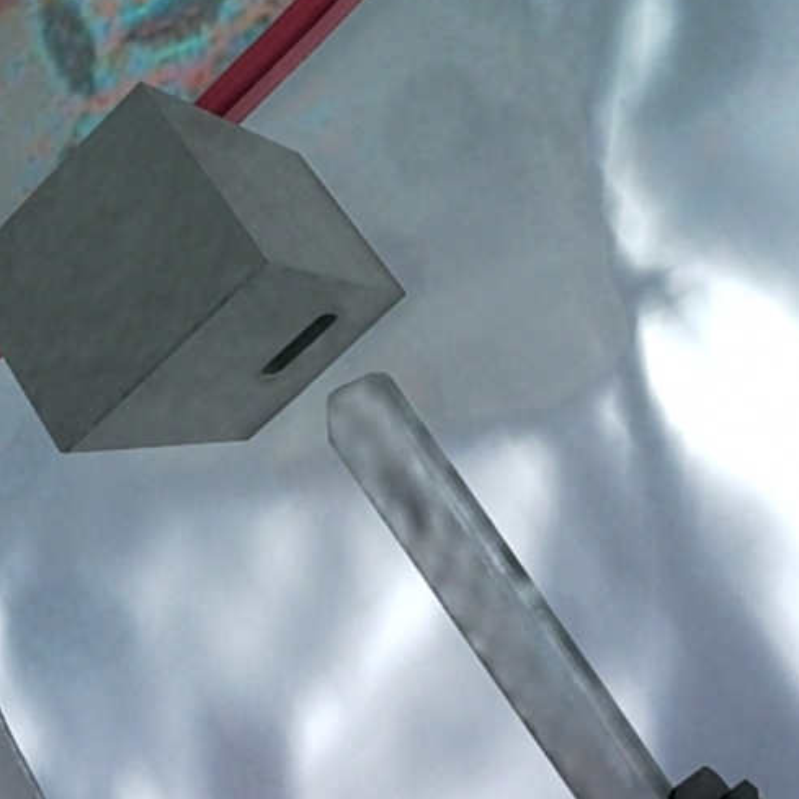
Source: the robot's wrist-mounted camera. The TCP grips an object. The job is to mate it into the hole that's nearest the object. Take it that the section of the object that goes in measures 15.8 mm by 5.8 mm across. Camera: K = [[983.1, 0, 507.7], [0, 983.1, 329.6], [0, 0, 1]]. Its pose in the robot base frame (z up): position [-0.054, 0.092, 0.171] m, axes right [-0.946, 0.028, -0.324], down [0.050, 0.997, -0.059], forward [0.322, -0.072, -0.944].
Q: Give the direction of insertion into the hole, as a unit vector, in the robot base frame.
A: [0.60, -0.80, 0.00]

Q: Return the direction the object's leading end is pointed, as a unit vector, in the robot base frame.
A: [0.59, -0.81, 0.02]

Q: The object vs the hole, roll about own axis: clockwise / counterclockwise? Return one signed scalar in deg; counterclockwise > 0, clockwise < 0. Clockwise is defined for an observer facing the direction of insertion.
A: 6

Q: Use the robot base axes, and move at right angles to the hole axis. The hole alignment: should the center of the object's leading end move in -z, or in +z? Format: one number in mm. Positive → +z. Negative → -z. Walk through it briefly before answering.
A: Move right ≈ -1.9 mm, along [-0.73, -0.55, -0.39]
Move away from the camera ≈ -1.7 mm, along [0.31, 0.24, -0.92]
z: -1.9 × -0.39 + -1.7 × -0.92 = 2.3 mm
Answer: 2.3

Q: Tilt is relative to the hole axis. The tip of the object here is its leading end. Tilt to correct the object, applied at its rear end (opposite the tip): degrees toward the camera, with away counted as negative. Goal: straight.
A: 2°

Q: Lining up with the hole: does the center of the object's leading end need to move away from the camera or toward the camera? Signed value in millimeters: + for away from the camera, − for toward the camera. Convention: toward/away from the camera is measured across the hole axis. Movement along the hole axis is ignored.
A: -1.7
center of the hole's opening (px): x=299, y=344
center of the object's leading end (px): x=341, y=385
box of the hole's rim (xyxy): [261, 313, 337, 374]
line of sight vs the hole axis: 69°
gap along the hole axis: 9.9 mm
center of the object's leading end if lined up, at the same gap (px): x=330, y=389
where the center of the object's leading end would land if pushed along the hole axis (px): x=310, y=341
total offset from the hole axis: 2.6 mm
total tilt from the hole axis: 2°
